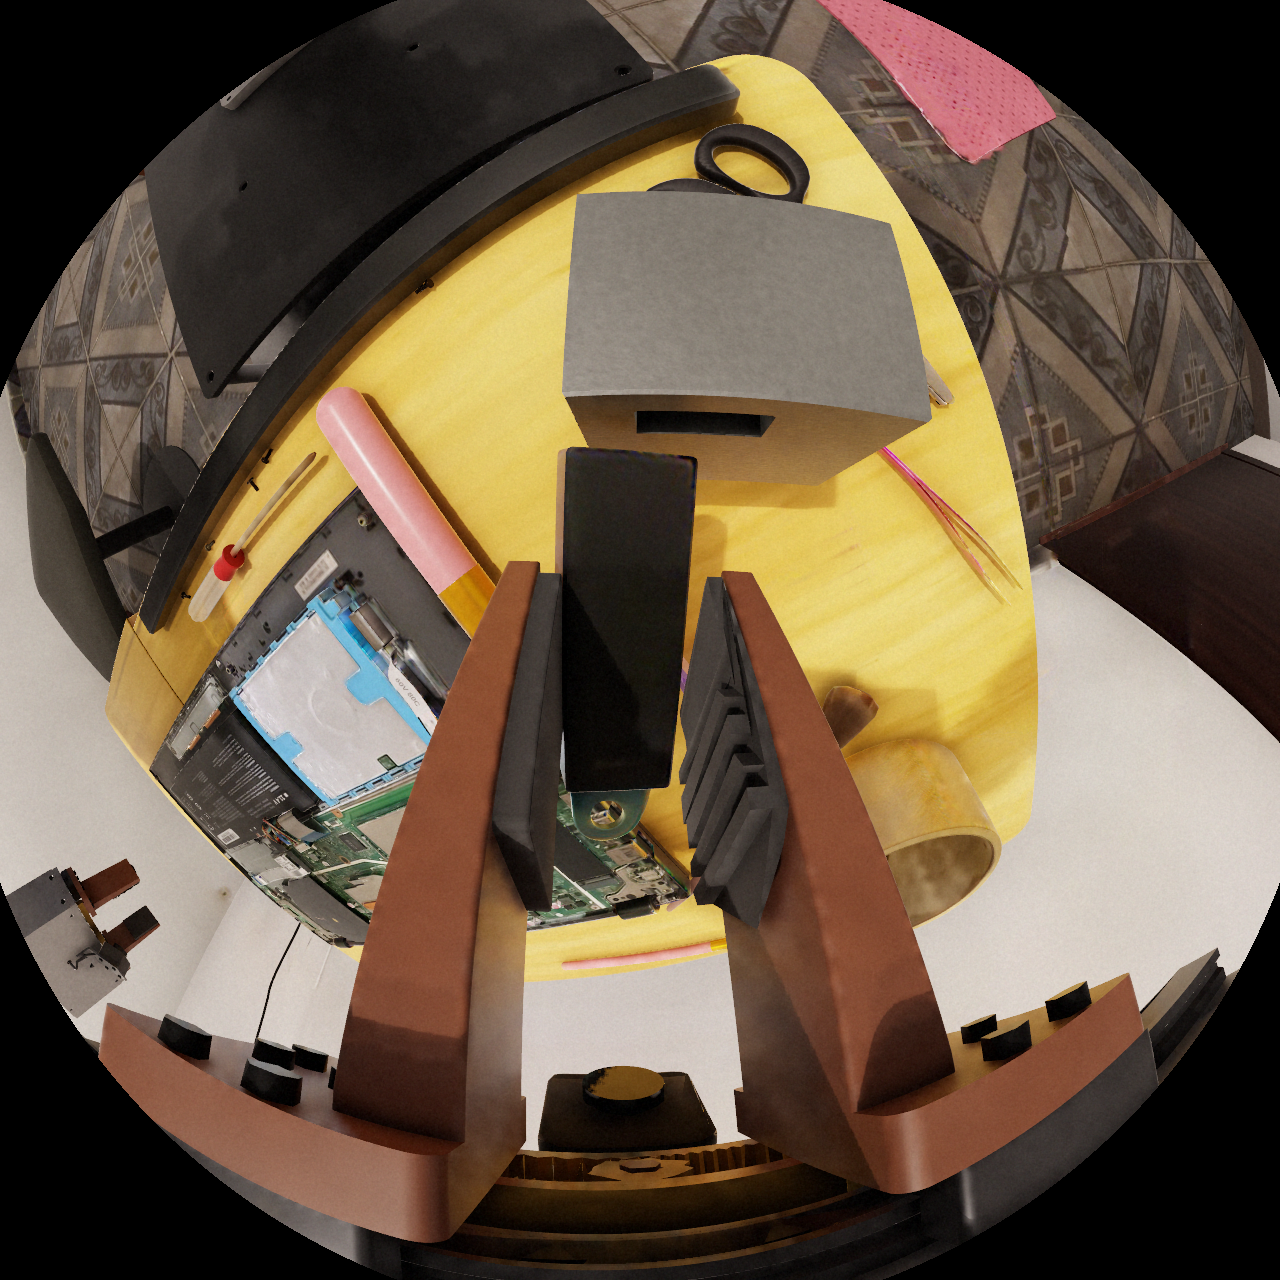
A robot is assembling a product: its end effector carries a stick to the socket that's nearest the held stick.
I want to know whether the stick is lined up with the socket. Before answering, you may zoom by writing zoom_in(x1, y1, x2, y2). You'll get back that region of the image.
zoom_in(250, 360, 840, 950)
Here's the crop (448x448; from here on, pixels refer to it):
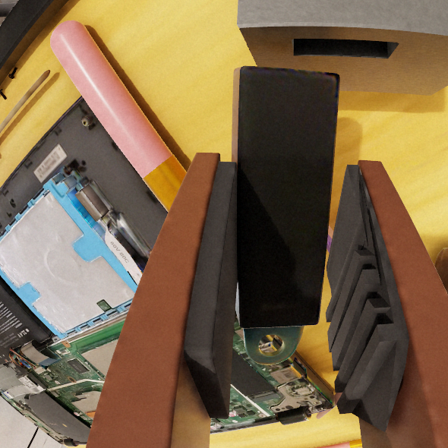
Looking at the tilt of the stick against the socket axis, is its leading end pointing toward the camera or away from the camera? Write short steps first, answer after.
If it were straight, the stick would be seen about 74° from end-on
It's seen about 88° from end-on
Its rear end leans 88 - 74 = 14° away from the camera, so its leading end points toward the camera
So: toward
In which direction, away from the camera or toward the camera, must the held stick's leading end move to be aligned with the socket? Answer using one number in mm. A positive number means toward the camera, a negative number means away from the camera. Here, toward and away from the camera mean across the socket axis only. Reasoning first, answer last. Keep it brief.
Leading end at (286, 68), socket at (343, 48)
Gap along the axis ≈ 4.3 mm
Pushed straight in, it lands at (286, 46)
Its miss has a component of 1.5 px toward the camera
Scale that way ≈ 1.77 px/mm
Offset = 1.5 / 1.77 = 0.8 mm
So: -0.8
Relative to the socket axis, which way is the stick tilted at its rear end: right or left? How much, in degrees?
4 degrees left
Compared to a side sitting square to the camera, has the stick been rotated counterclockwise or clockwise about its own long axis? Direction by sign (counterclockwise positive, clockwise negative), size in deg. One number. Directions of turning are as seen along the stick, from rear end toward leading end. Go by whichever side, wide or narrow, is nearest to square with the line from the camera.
-15
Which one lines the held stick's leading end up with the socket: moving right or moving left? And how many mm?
10.6 mm right
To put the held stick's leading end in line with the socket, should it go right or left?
right
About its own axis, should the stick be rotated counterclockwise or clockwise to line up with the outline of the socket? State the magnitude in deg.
19 degrees counterclockwise
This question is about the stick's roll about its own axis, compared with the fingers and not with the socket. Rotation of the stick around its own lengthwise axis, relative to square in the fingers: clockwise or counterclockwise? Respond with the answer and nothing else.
clockwise
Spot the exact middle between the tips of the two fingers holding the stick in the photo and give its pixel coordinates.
(285, 216)
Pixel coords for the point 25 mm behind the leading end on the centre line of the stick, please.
(278, 198)
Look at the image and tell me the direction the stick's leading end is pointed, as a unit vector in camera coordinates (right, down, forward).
[0.07, -0.93, -0.35]
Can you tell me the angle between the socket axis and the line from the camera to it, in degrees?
70
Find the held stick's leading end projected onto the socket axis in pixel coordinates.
(344, 70)
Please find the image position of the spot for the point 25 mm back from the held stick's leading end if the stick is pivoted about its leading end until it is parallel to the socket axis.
(285, 205)
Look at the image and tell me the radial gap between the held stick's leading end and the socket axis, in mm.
10.7
